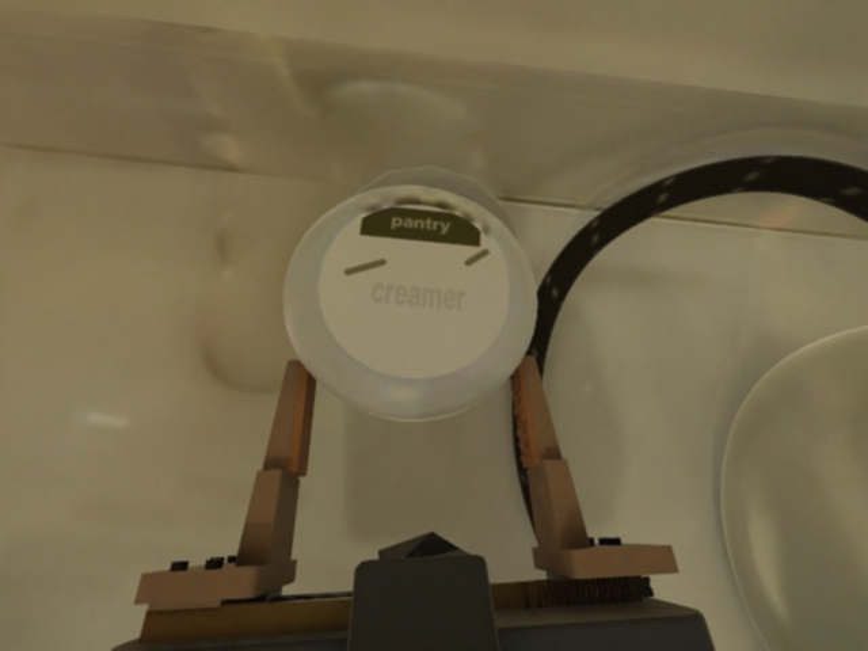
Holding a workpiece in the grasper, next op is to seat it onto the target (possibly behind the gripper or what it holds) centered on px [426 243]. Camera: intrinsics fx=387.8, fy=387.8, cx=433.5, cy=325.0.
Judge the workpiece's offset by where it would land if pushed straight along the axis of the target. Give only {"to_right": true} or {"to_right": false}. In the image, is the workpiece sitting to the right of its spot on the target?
{"to_right": false}
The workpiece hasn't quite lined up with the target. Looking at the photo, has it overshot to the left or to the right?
It has overshot to the left.
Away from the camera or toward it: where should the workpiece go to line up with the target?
Away from it
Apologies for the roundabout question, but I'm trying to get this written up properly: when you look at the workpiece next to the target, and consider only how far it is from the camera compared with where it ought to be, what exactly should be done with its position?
Move it farther from the camera
